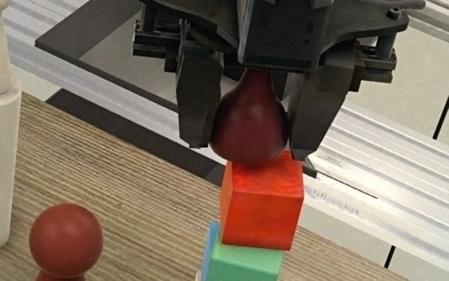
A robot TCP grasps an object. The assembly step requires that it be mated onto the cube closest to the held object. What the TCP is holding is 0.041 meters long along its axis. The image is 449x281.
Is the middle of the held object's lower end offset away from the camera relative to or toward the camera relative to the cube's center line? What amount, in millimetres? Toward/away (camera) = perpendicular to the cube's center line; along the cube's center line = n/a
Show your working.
Bottom at (244, 149), cube at (267, 169)
Gap along the axis ≈ 4.6 mm
Pushed straight on, it lands at (242, 158)
Its miss has a component of 5.6 px away from the camera
Scale that way ≈ 1.53 px/mm
Offset = 5.6 / 1.53 = 3.7 mm
=> Away, 3.7 mm
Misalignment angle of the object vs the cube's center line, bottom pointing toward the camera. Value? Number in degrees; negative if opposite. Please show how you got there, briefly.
If it were straight, the object would be seen about 52° from end-on
It's seen about 64° from end-on
Its tail end leans 64 - 52 = 12° away from the camera, so its bottom points toward the camera
=> 12
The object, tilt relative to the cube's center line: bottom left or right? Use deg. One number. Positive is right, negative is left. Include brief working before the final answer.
Bottom at (244, 149)
30 mm back along its center line: (256, 82)
If it were straight, that would be at (257, 89)
The difference has a component of 2.6 px left
At about 2.55 px/mm, that's 2.6 / 2.55 = 1.0 mm
Its tail end leans asin(1.0 / 30) = 2° that way, so its bottom points right
=> 2
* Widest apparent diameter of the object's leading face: 73 px
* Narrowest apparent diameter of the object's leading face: 32 px
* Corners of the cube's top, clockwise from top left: (230, 142), (301, 151), (305, 198), (231, 189)
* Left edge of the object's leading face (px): (208, 142)
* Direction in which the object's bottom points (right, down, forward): [-0.16, 0.89, 0.43]
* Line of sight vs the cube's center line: 52°
